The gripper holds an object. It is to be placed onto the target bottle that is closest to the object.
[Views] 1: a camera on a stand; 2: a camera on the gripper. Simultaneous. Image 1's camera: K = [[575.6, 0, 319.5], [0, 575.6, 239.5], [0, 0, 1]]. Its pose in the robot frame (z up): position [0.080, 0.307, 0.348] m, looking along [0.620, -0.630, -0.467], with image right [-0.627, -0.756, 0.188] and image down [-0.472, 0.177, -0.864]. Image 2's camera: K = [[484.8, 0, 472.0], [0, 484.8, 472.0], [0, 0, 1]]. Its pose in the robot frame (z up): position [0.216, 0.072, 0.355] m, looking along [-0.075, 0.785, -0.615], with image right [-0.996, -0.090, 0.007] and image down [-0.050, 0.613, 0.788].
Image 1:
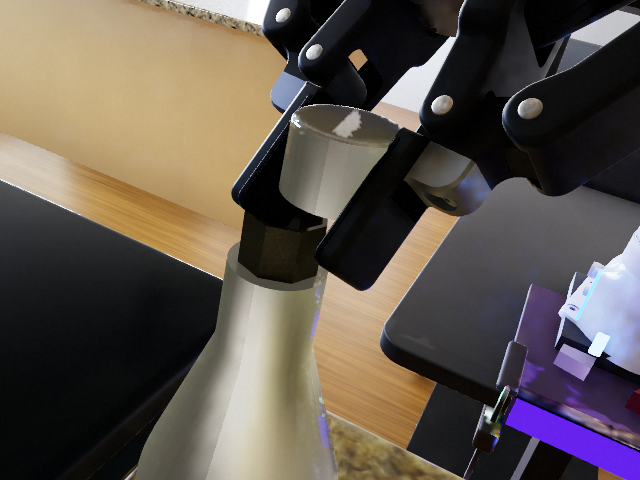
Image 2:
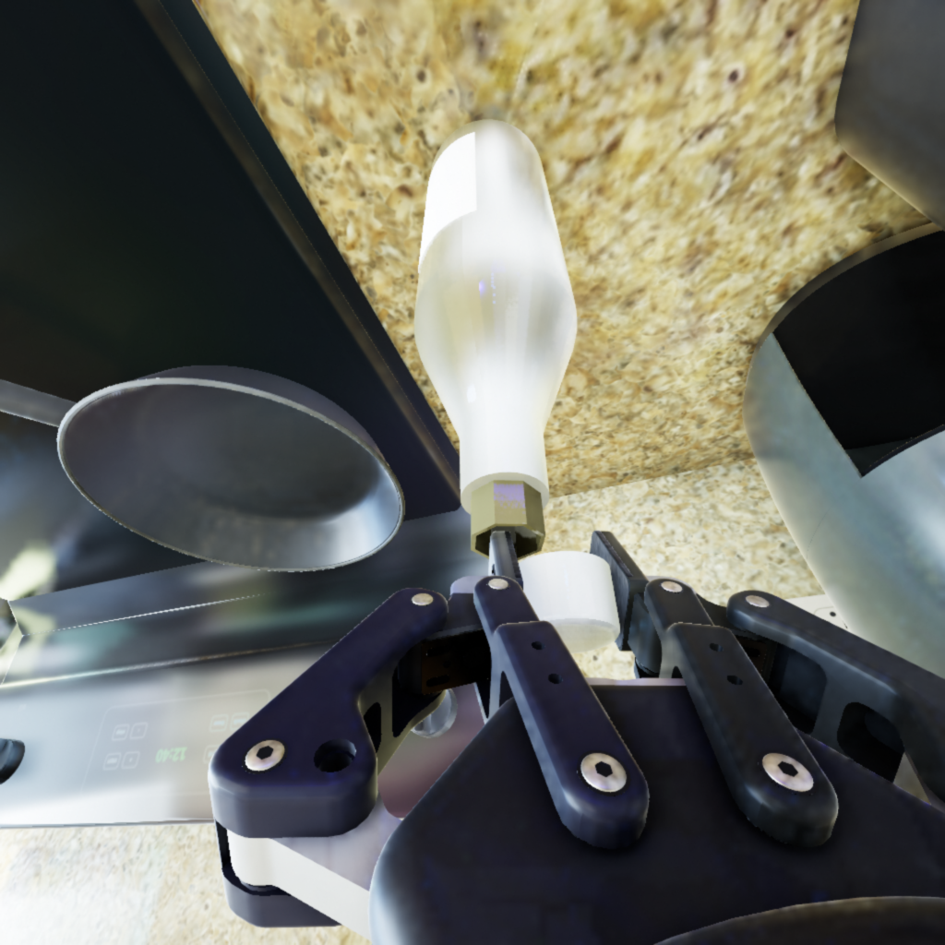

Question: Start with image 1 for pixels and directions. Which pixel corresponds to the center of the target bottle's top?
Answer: [287, 210]
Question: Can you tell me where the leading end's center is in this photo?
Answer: [336, 194]
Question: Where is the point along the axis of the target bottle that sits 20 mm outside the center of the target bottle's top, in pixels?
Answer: [299, 145]
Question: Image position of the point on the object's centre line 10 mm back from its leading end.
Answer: [344, 159]
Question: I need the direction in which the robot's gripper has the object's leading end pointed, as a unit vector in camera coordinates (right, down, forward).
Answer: [-0.18, 0.86, 0.48]
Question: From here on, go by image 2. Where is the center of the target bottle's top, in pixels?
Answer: [507, 543]
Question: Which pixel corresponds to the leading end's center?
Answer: [559, 574]
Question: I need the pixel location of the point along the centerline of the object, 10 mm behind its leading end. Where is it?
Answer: [562, 606]
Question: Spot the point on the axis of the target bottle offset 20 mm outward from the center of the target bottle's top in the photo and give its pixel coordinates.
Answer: [510, 601]
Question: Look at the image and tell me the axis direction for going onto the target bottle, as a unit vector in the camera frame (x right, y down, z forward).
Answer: [-0.01, -0.79, 0.62]
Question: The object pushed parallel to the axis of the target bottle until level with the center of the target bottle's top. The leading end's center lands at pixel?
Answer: [554, 540]
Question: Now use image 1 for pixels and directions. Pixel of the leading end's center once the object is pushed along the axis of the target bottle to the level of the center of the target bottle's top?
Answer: [327, 233]
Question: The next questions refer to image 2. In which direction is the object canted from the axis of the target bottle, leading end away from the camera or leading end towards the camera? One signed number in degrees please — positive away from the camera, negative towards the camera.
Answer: -0.7
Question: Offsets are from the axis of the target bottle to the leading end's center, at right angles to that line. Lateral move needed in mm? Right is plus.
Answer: -15.2 mm
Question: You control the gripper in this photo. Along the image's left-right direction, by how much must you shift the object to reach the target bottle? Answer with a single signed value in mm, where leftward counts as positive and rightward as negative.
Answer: +15.2 mm
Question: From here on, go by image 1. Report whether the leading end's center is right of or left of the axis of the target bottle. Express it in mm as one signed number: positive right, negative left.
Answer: 12.3
